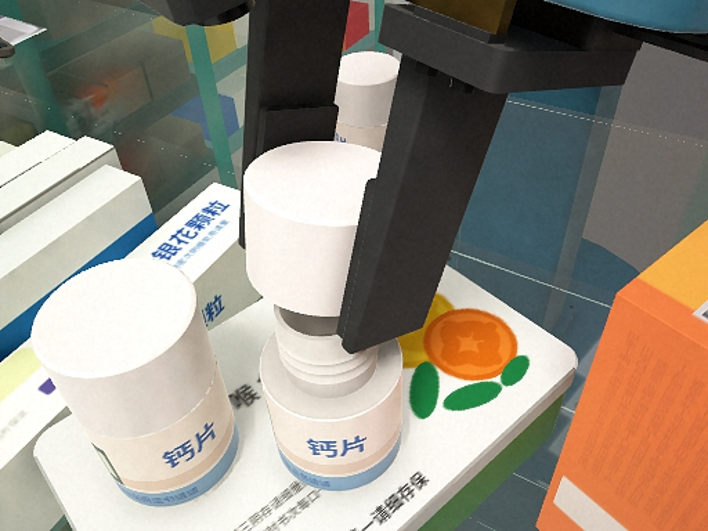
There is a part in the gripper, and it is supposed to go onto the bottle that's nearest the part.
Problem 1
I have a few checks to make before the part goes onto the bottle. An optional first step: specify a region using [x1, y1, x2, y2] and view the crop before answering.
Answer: [220, 80, 490, 350]
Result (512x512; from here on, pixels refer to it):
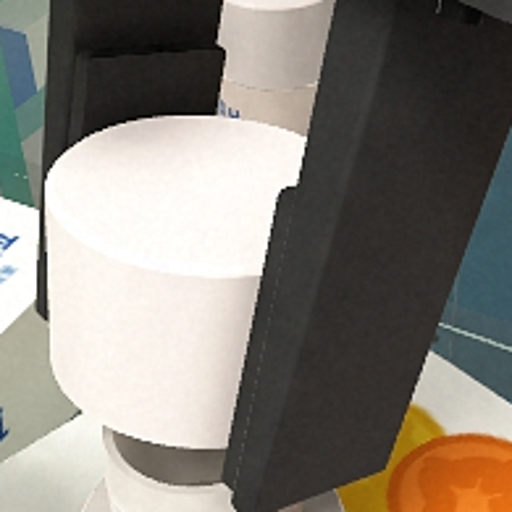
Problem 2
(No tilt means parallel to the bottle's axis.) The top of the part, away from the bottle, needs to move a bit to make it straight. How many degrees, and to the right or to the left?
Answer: 7° to the left
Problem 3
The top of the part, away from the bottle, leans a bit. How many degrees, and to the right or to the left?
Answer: 7° to the right
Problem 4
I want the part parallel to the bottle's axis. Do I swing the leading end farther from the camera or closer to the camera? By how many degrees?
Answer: farther, 6°
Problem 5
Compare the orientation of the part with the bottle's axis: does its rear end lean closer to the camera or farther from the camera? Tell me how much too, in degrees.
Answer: farther, 6°
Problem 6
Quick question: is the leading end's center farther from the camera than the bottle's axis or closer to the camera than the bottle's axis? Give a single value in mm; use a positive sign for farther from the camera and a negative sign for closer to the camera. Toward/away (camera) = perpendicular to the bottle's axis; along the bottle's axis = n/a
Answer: +8.9
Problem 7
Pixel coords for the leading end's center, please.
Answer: (198, 353)
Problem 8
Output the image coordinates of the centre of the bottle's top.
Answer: (198, 419)
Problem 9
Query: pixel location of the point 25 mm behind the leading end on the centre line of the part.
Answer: (208, 193)
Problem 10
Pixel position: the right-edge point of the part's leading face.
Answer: (342, 353)
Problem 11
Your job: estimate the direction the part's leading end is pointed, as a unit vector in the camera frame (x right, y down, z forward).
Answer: [-0.07, 0.80, 0.59]
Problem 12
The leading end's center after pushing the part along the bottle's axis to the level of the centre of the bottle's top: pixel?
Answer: (200, 373)
